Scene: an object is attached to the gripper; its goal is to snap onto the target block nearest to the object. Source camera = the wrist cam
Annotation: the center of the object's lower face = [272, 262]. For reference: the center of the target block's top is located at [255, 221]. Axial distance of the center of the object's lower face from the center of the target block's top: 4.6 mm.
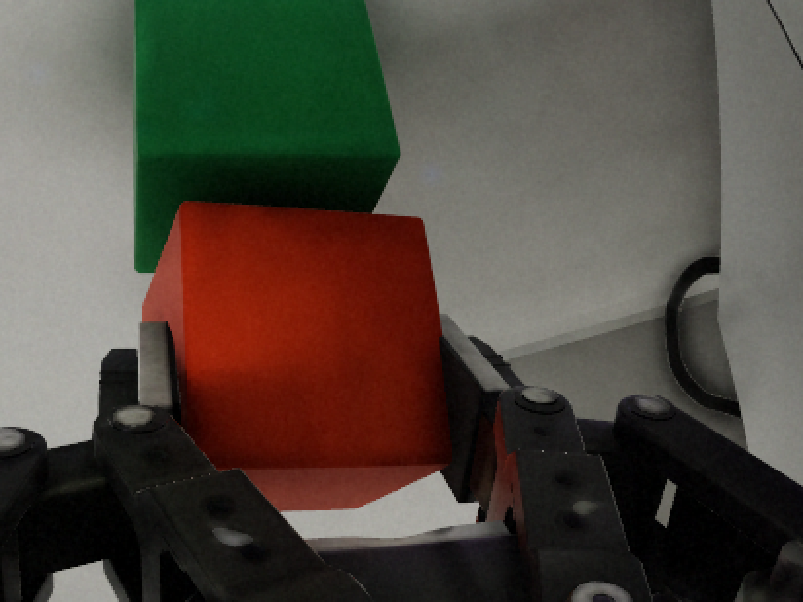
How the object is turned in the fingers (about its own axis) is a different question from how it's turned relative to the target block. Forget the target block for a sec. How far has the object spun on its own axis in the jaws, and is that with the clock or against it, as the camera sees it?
9 degrees with the clock
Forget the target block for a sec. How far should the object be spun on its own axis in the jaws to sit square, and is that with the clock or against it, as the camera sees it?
9 degrees against the clock
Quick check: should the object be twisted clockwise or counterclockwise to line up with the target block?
counterclockwise
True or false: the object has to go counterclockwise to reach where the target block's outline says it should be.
True.
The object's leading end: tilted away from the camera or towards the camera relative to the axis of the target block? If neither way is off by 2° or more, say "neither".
neither
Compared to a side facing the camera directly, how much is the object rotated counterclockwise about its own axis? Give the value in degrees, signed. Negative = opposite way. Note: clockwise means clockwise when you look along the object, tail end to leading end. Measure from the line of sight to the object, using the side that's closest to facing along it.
-19
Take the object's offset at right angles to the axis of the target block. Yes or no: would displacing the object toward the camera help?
Yes
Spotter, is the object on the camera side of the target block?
No
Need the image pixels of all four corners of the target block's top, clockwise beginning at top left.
[137, 153], [404, 156], [344, 273], [133, 275]
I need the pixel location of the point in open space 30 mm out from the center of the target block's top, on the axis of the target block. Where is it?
[267, 359]
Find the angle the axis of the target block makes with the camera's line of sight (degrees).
61°
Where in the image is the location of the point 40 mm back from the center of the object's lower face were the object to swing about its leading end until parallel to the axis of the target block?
[288, 444]
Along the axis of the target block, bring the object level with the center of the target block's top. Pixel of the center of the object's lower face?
[270, 243]
